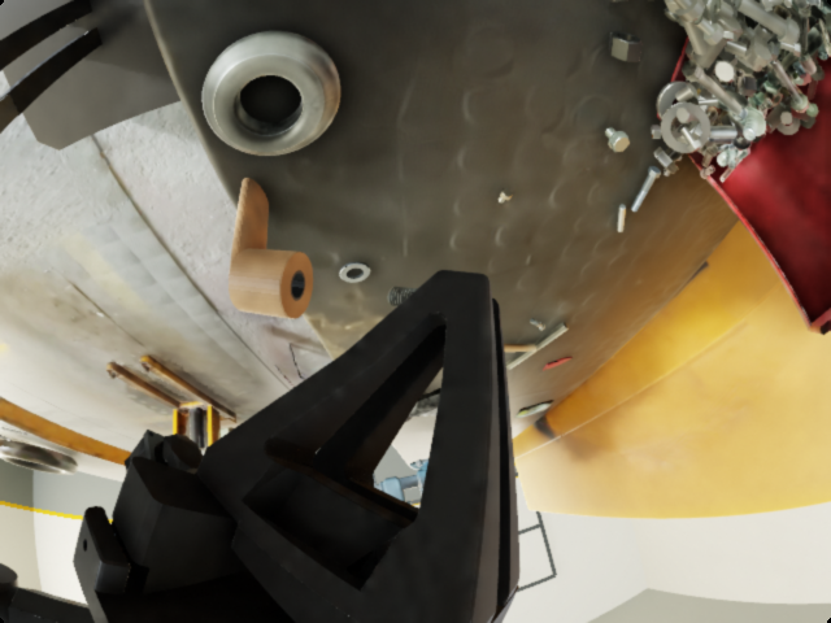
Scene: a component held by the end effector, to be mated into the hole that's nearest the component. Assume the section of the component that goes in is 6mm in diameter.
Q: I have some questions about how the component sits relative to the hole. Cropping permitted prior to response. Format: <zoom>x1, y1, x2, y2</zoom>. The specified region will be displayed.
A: <zoom>250, 200, 460, 410</zoom>
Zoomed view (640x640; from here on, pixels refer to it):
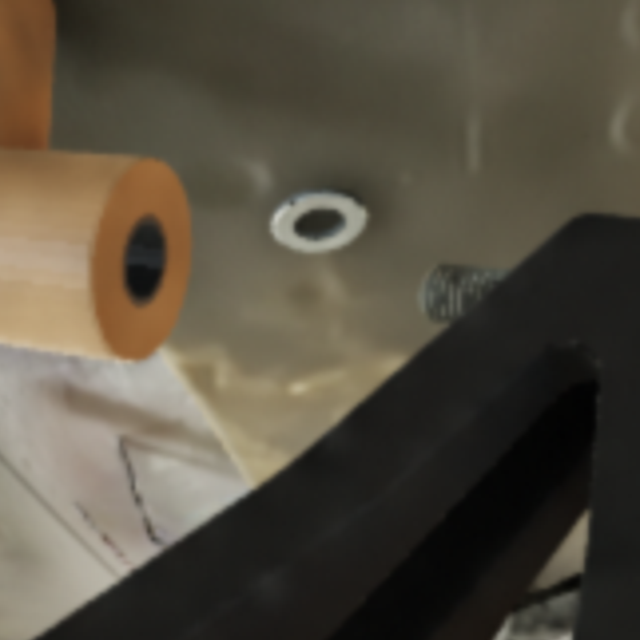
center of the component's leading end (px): [433, 293]
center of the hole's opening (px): [145, 260]
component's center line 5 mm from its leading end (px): [476, 297]
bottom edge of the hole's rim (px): [141, 299]
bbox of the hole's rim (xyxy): [126, 221, 163, 299]
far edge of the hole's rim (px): [163, 262]
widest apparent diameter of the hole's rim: 78 px
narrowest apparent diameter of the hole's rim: 37 px
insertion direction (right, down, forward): [-0.98, -0.12, 0.17]
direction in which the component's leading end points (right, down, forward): [-0.85, -0.10, 0.52]
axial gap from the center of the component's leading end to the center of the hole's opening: 34 mm
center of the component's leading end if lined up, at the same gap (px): [441, 293]
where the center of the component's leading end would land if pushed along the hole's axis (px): [130, 259]
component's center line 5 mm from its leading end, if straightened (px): [483, 299]

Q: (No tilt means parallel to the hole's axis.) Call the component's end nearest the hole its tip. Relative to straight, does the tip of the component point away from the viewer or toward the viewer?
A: away

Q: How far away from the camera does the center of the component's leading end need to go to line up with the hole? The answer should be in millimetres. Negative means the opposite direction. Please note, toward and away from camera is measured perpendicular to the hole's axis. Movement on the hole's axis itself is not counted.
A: 3

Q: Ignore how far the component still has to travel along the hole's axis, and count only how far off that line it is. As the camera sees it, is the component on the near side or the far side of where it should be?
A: the near side
